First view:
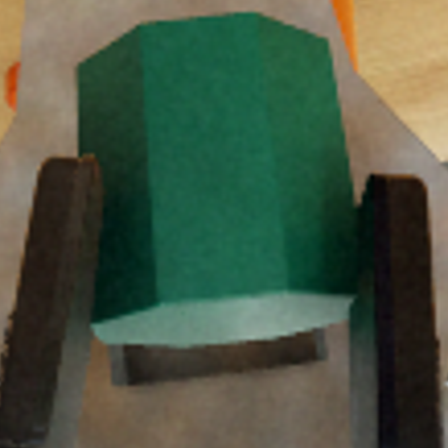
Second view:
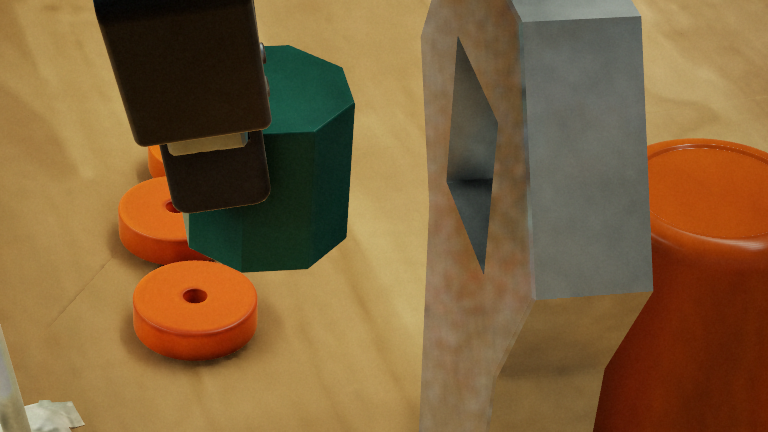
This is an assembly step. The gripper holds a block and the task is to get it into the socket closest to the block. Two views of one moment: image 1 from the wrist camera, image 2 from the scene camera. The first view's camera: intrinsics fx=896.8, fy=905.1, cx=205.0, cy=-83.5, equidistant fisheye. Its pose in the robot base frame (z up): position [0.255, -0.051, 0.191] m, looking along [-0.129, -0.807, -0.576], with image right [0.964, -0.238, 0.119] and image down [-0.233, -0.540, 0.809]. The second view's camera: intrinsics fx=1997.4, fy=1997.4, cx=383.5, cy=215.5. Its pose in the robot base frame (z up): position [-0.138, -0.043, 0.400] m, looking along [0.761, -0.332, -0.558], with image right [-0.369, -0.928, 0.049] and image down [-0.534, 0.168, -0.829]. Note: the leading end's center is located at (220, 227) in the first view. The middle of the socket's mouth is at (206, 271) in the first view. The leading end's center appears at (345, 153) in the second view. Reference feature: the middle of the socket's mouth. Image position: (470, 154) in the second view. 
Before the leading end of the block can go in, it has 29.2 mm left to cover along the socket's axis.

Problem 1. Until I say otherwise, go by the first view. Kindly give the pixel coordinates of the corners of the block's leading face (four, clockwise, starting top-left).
(156, 124), (263, 113), (290, 336), (172, 348)
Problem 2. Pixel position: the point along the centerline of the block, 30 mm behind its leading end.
(210, 168)
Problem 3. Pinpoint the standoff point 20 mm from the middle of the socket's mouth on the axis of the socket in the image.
(200, 246)
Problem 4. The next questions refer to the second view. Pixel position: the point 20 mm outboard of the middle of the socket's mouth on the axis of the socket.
(387, 159)
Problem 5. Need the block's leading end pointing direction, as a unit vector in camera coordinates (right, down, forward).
[0.98, -0.06, 0.19]
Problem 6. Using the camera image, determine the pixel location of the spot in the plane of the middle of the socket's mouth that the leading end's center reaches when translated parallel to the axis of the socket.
(466, 146)
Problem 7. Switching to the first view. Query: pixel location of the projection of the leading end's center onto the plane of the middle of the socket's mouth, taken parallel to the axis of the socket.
(226, 267)
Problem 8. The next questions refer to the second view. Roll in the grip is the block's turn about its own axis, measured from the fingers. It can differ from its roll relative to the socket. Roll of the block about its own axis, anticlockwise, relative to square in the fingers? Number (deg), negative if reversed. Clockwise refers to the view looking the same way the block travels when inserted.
9
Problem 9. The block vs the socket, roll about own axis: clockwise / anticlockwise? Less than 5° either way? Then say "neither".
neither
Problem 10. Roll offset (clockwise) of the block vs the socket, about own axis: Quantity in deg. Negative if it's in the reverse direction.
2
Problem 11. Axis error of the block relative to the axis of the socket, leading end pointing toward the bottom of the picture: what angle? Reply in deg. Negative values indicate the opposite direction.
0
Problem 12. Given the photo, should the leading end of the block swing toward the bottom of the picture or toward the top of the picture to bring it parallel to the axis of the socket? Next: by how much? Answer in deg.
0°
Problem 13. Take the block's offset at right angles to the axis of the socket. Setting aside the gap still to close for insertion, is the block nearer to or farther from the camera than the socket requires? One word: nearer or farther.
farther
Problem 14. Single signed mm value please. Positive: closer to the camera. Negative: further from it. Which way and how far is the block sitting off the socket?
-3
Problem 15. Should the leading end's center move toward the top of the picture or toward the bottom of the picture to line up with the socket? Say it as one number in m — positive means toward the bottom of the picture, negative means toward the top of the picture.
0.002
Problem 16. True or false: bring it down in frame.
True
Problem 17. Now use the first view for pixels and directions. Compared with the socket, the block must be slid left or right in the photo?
Left
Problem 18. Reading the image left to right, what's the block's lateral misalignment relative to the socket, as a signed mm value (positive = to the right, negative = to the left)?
+4 mm
